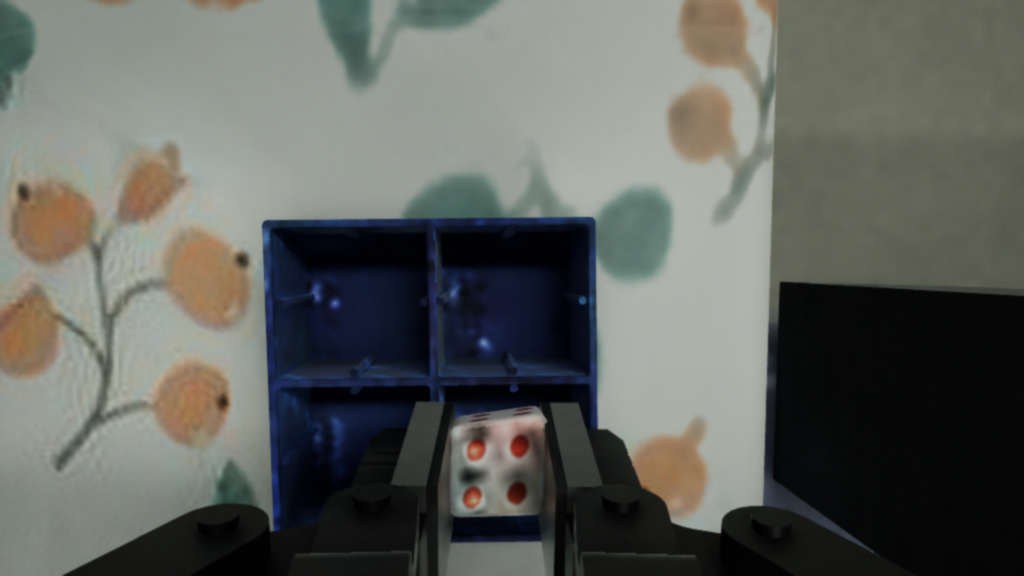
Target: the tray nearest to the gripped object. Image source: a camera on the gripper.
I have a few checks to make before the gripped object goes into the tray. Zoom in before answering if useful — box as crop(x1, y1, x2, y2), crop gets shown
crop(320, 206, 690, 576)
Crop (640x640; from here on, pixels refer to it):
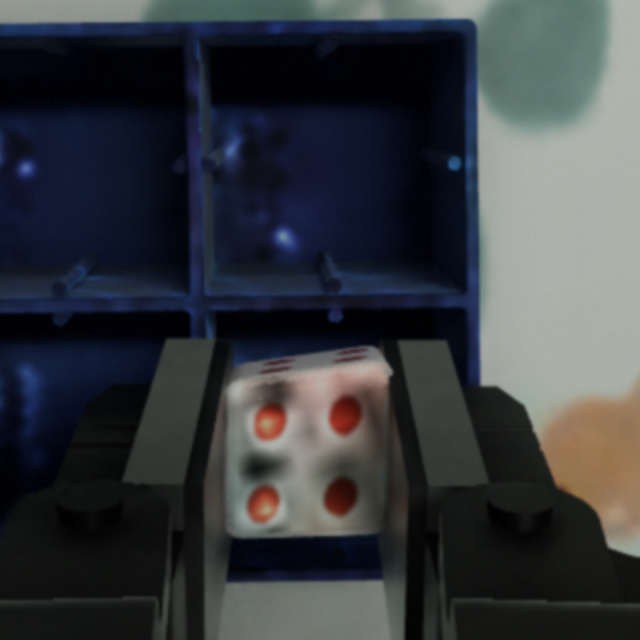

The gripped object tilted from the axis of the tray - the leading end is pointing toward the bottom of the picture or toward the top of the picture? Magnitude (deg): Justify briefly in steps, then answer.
Leading end at [307, 425]
10 mm back along its center line: [307, 440]
If it were straight, that would be at [309, 447]
The difference has a component of 6.8 px toward the top of the picture
At about 10.05 px/mm, that's 6.8 / 10.05 = 0.7 mm
Its tail end leans asin(0.7 / 10) = 4° that way, so its leading end points toward the bottom of the picture
So: 4° down

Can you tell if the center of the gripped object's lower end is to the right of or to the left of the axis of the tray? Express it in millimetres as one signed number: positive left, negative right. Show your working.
Leading end at [307, 425], tray at [337, 439]
Gap along the axis ≈ 6.5 mm
Pushed straight in, it lands at [305, 412]
Its miss has a component of 31.9 px left
Scale that way ≈ 9.1 px/mm
Offset = 31.9 / 9.1 = 3.5 mm
So: 3.5

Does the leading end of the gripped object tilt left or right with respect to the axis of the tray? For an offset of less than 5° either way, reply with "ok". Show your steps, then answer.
Leading end at [307, 425]
10 mm back along its center line: [307, 440]
If it were straight, that would be at [309, 447]
The difference has a component of 2.1 px left
At about 10.11 px/mm, that's 2.1 / 10.11 = 0.2 mm
Its tail end leans asin(0.2 / 10) = 1° that way, so its leading end points right
So: ok

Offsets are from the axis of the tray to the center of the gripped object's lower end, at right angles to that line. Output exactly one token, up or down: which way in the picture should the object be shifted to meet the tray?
down

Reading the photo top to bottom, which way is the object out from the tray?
Toward the top

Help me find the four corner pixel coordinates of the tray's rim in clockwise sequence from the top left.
[203, 310], [467, 306], [469, 566], [206, 572]

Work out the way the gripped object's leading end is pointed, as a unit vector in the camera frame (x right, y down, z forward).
[-0.02, 0.04, 1.00]
